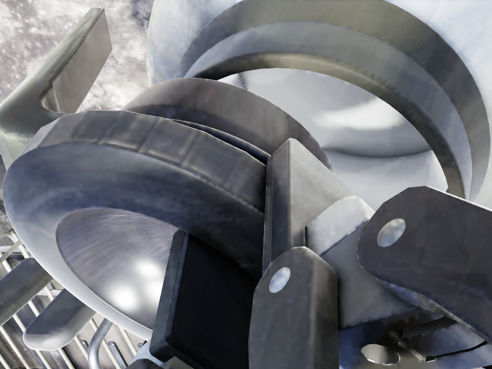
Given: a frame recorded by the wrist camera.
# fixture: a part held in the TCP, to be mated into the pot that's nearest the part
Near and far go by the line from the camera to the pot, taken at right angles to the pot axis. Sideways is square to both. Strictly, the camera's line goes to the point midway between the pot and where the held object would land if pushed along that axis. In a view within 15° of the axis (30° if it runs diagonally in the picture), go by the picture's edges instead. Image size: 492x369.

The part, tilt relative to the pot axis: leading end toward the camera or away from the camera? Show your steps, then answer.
If it were straight, the part would be seen about 40° from end-on
It's seen about 53° from end-on
Its back end leans 53 - 40 = 13° away from the camera, so its leading end points toward the camera
Final answer: Toward

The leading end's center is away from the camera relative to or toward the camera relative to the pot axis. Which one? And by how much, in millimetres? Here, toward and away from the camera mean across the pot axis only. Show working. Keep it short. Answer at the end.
Leading end at (229, 167), pot at (296, 206)
Gap along the axis ≈ 9.9 mm
Pushed straight in, it lands at (240, 148)
Its miss has a component of 27.2 px toward the camera
Scale that way ≈ 2.56 px/mm
Offset = 27.2 / 2.56 = 10.6 mm
Final answer: Toward, 10.6 mm
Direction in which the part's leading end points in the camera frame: [0.34, -0.74, 0.58]
